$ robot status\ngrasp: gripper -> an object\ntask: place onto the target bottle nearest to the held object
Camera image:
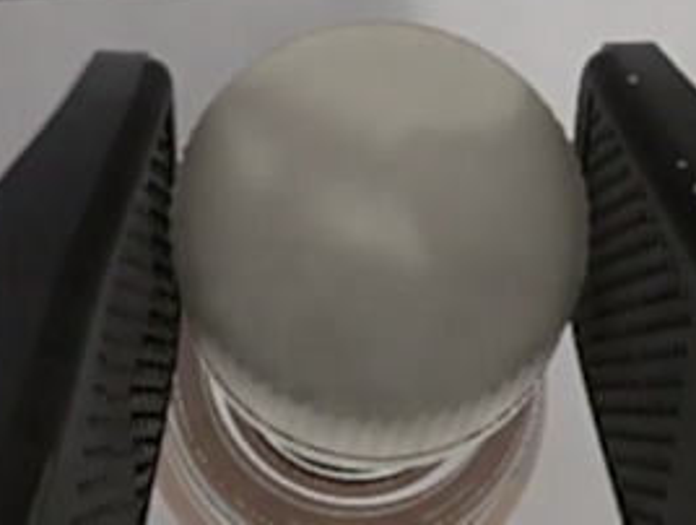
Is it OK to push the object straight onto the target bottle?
Not yet. Tilt the object's top 11° down in the image, pivoting on its lower end. Shift the object 1.3 mm left and 5.6 mm down in the image. Then guide it straight on.
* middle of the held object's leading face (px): (374, 268)
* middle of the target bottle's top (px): (357, 341)
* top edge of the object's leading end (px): (370, 90)
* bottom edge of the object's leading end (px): (378, 470)
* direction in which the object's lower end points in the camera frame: [0.00, 0.52, 0.86]
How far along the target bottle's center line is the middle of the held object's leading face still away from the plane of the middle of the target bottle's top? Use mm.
Unclear from nearly end-on: about 1 to 15 mm. A side view would help.
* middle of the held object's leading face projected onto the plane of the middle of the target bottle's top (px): (372, 272)
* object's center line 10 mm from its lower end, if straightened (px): (378, 253)
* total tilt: 11°
